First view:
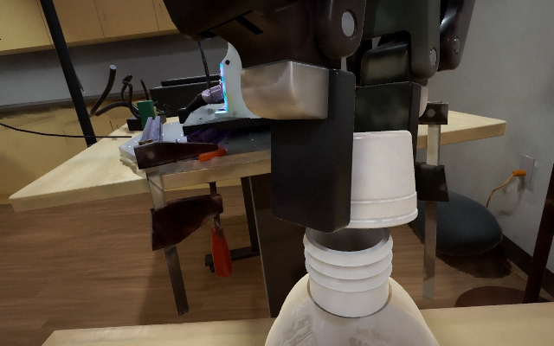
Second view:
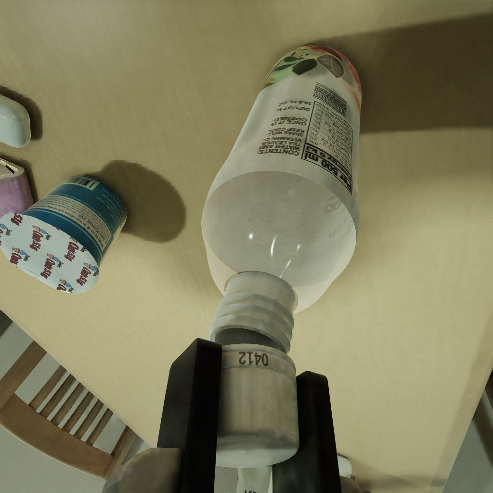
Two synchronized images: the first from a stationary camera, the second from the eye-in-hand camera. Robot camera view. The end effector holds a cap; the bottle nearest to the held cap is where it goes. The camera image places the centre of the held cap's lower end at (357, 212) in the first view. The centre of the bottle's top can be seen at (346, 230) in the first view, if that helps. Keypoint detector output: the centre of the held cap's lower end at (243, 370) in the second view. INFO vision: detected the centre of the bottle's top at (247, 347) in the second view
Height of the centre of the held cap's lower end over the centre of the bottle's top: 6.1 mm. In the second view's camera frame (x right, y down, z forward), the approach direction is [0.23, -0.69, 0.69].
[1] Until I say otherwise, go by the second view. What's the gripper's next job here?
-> Tilt the cap's tail end 14° left and 3° away from the camera, pivoting on its leading end. Move the cap 0.6 mm left and 3.3 mm toward the camera. Then guide it straight on.
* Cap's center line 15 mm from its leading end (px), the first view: (355, 162)
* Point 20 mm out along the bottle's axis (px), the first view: (344, 169)
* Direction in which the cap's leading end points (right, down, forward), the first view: [0.05, 0.99, 0.11]
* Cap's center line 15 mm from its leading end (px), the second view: (244, 420)
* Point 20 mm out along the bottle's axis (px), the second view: (231, 410)
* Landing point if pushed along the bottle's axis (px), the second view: (247, 353)
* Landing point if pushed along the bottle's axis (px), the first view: (357, 230)
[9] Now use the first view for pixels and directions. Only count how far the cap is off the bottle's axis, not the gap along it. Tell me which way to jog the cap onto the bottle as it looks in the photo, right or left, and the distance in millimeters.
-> Left, 3.3 millimeters
